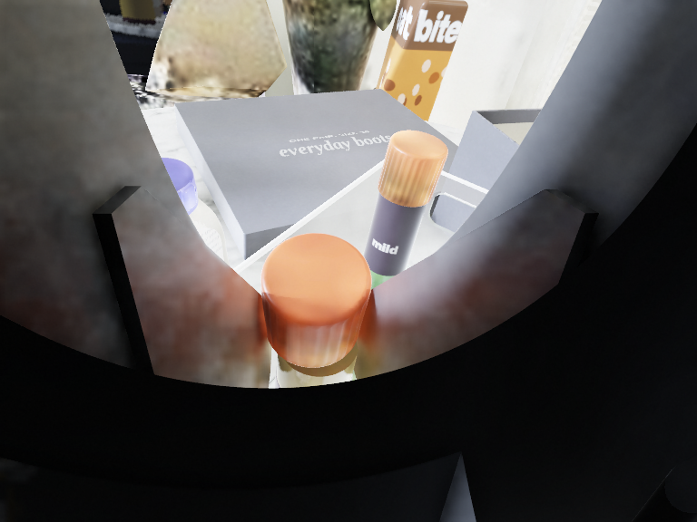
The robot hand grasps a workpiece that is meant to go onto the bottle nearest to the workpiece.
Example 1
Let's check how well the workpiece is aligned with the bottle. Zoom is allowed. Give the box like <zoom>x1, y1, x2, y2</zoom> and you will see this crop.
<zoom>200, 200, 410, 410</zoom>
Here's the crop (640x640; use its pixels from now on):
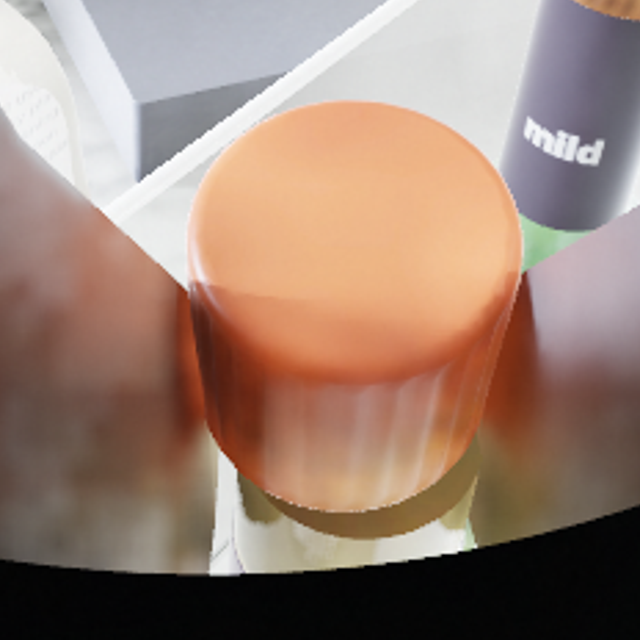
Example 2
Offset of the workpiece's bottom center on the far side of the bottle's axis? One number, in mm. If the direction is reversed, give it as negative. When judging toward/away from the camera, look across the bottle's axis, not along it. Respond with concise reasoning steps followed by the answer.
Bottom at (345, 374), bottle at (363, 428)
Gap along the axis ≈ 3.8 mm
Pushed straight on, it lands at (341, 401)
Its miss has a component of 23.5 px away from the camera
Scale that way ≈ 9.87 px/mm
Offset = 23.5 / 9.87 = 2.4 mm
Answer: 2.4
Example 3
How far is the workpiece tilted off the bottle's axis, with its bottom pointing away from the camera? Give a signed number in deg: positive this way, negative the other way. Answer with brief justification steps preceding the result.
If it were straight, the workpiece would be seen about 38° from end-on
It's seen about 28° from end-on
Its rear end leans 38 - 28 = 10° toward the camera, so its bottom points away from the camera
Answer: 10
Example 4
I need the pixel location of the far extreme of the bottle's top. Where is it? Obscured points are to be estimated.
(374, 332)
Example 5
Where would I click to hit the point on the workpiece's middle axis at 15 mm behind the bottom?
(354, 276)
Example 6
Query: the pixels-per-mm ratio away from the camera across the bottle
10.0
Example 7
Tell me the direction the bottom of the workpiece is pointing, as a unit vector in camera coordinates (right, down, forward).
[-0.11, 0.59, 0.80]
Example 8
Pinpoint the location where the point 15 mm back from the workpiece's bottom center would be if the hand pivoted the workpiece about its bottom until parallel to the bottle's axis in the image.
(359, 248)
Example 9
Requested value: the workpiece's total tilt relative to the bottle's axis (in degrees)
10
